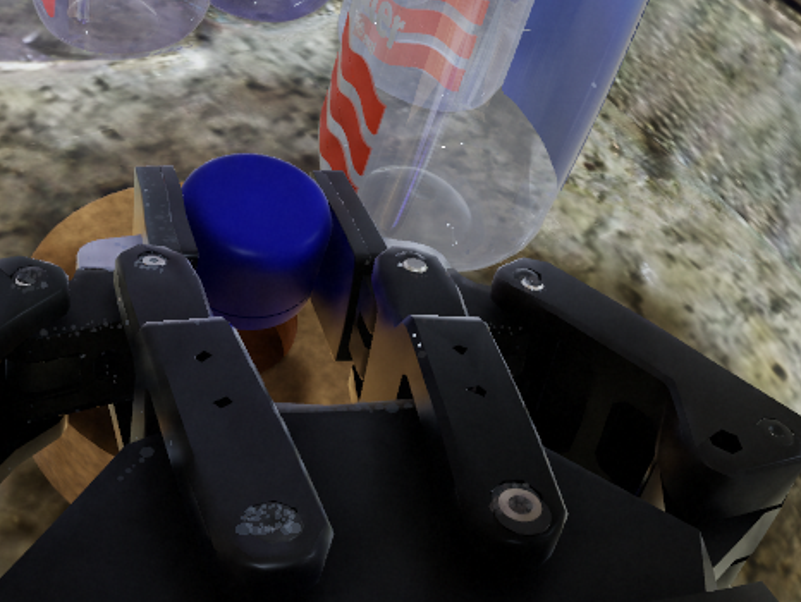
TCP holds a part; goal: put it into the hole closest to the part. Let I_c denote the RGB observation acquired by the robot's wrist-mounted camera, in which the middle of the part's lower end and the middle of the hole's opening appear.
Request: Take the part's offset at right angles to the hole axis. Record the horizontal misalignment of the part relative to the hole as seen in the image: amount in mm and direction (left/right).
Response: 2.8 mm right
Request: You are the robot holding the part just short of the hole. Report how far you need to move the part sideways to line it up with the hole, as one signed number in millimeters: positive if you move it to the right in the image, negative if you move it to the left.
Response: -2.8 mm
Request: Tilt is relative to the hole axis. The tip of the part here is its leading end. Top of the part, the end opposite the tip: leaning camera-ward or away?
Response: Camera-ward
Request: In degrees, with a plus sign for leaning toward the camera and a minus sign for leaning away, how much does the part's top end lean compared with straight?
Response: +3°
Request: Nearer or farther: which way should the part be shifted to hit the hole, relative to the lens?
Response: Nearer
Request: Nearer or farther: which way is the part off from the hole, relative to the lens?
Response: Farther
